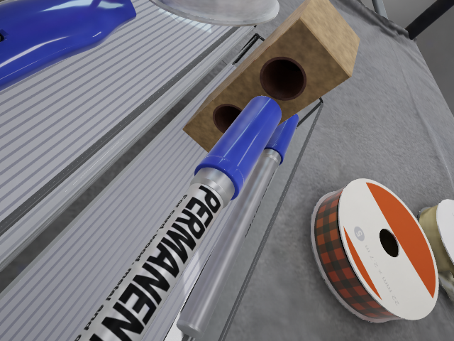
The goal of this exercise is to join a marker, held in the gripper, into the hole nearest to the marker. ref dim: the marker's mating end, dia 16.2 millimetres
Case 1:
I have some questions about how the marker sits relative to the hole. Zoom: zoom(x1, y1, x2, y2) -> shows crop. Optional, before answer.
zoom(160, 20, 350, 210)
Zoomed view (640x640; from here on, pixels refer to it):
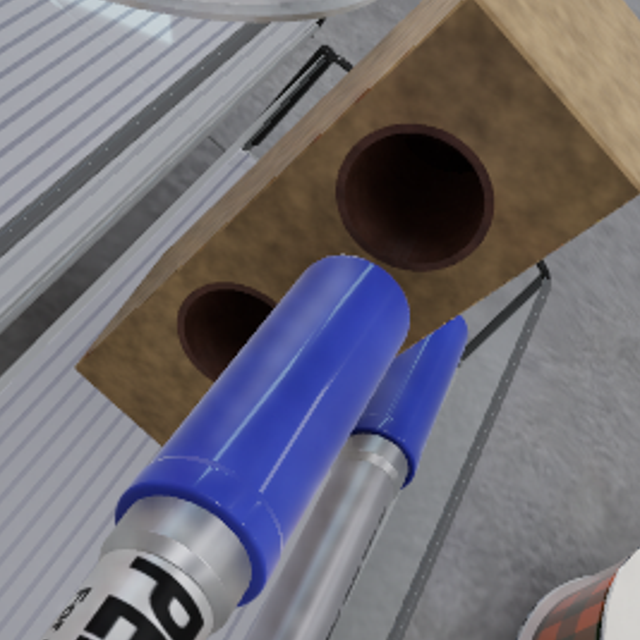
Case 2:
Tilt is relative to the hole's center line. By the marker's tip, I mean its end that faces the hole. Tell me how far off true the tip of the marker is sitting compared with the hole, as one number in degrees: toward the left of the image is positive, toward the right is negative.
-4°
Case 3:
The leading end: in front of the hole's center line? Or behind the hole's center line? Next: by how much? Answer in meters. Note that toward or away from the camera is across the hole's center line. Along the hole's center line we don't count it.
behind, 0.0066 m
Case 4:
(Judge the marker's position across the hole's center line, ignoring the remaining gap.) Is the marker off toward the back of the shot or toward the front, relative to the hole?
Toward the back
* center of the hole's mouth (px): (413, 201)
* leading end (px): (353, 307)
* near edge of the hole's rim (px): (444, 141)
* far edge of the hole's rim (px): (384, 255)
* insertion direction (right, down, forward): [0.37, -0.67, 0.65]
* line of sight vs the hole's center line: 31°
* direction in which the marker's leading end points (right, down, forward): [0.43, -0.64, 0.64]
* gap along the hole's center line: 0.0179 m
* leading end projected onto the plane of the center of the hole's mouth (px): (390, 237)
